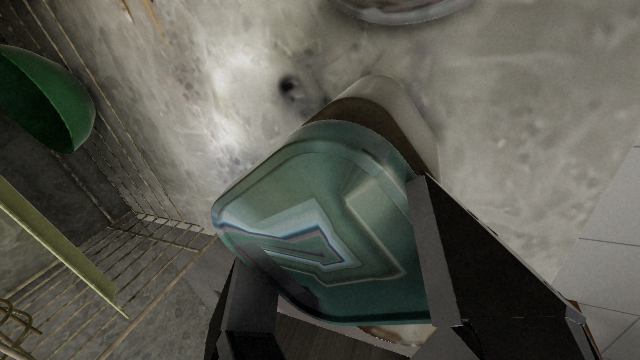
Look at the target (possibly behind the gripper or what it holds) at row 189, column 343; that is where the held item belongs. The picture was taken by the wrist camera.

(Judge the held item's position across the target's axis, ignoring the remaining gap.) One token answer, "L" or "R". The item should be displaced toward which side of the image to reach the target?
L
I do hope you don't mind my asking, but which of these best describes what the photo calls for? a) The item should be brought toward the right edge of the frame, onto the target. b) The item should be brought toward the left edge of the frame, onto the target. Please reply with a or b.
b
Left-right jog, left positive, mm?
4.8 mm
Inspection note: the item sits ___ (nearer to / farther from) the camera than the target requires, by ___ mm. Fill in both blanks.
Nearer to, 4.6 mm
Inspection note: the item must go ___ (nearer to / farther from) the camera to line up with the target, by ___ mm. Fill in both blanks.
Farther from, 4.6 mm
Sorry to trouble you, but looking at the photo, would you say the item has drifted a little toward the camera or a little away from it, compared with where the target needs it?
toward
